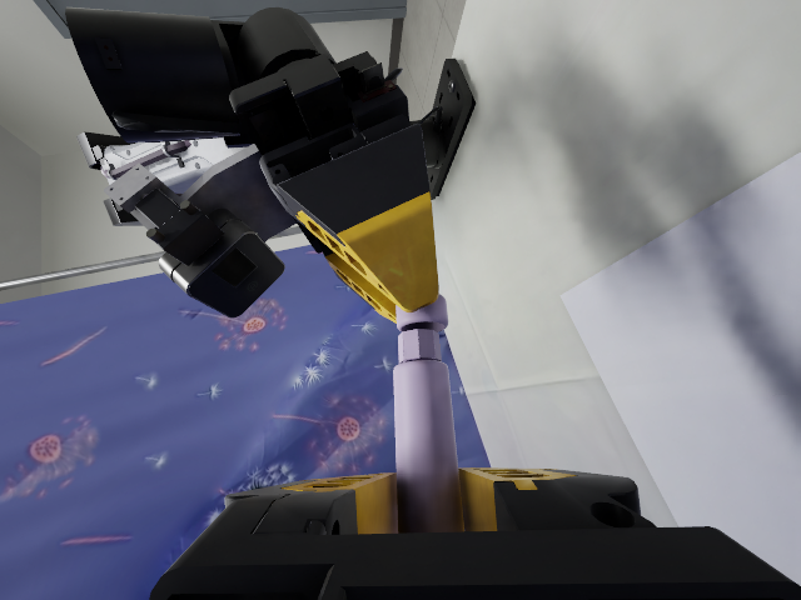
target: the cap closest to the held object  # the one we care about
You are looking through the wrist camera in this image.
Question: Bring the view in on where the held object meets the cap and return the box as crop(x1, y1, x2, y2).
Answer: crop(340, 310, 530, 500)
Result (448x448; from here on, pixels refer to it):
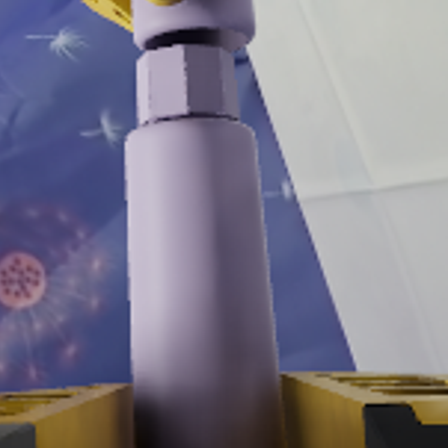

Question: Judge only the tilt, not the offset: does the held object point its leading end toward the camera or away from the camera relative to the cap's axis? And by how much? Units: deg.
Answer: Away, 1°

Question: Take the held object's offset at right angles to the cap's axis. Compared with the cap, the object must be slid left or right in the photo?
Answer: Right

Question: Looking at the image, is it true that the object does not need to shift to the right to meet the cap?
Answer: No
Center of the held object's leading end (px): [184, 59]
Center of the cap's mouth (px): [195, 43]
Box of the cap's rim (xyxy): [143, 27, 248, 58]
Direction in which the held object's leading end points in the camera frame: [-0.04, -0.92, 0.40]
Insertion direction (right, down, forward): [-0.05, -0.92, 0.38]
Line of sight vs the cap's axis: 73°
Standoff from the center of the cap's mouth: 2.8 mm
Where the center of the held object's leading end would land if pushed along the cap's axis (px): [183, 44]
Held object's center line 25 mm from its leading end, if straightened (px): [195, 208]
